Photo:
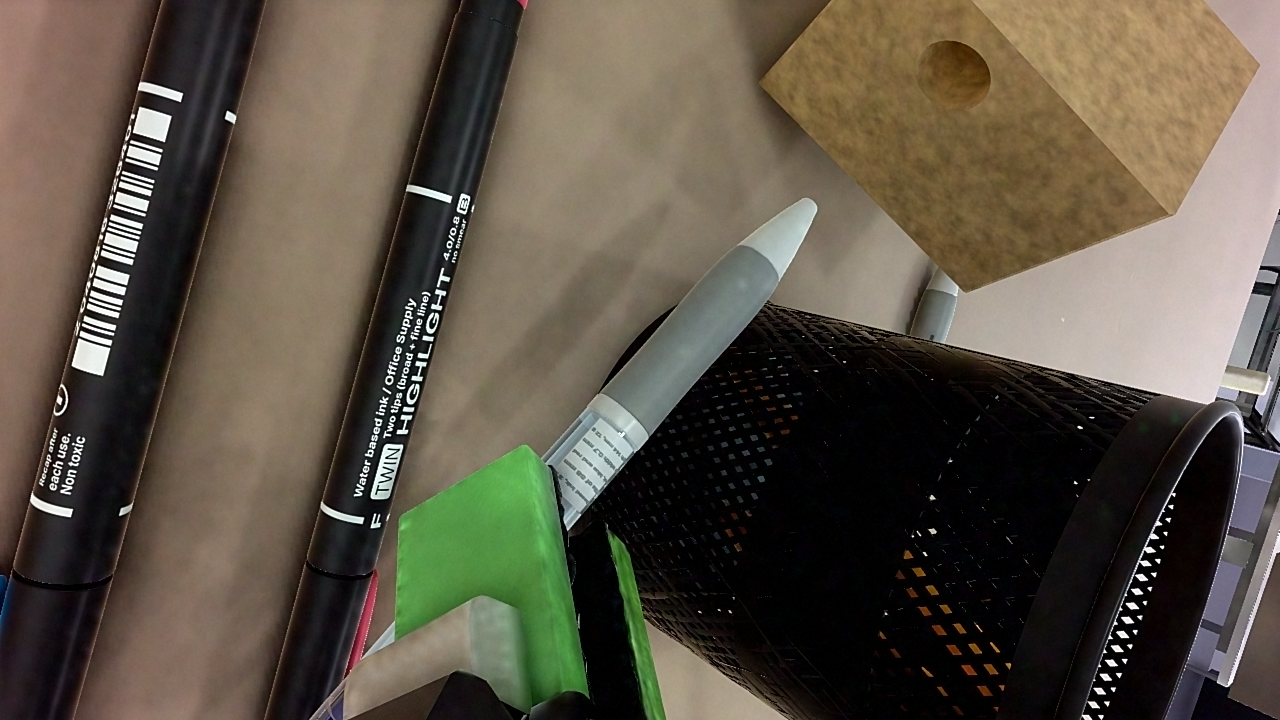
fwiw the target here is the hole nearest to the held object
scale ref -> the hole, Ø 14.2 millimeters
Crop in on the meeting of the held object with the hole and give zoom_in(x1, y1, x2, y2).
zoom_in(650, 0, 1060, 410)
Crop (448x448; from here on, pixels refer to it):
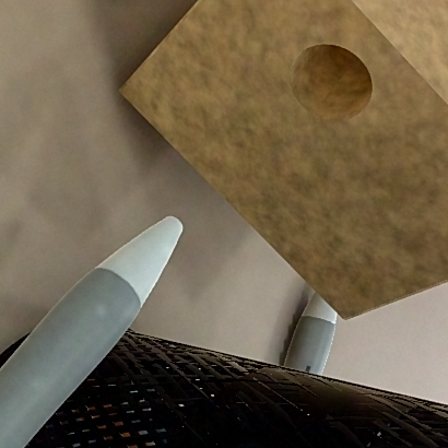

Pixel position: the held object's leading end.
(174, 223)

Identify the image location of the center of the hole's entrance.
(329, 83)

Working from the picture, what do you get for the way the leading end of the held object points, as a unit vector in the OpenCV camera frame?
[0.65, -0.72, 0.25]

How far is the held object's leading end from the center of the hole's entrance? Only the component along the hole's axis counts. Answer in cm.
3.51 cm

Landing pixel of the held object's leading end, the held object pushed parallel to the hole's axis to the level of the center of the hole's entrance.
(281, 96)

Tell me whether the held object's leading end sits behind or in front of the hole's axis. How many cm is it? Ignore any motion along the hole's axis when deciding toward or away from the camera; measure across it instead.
0.81 cm behind

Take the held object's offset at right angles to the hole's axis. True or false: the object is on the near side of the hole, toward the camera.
False

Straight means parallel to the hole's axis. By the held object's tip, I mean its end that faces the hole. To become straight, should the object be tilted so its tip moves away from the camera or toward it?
It should be tilted so its tip moves away from the camera.

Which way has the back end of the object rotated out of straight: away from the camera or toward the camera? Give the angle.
Away from the camera, 6°

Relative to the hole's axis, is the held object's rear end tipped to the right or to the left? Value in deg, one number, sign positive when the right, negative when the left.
-2

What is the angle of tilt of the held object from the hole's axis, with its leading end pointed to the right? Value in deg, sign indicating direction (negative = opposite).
+2
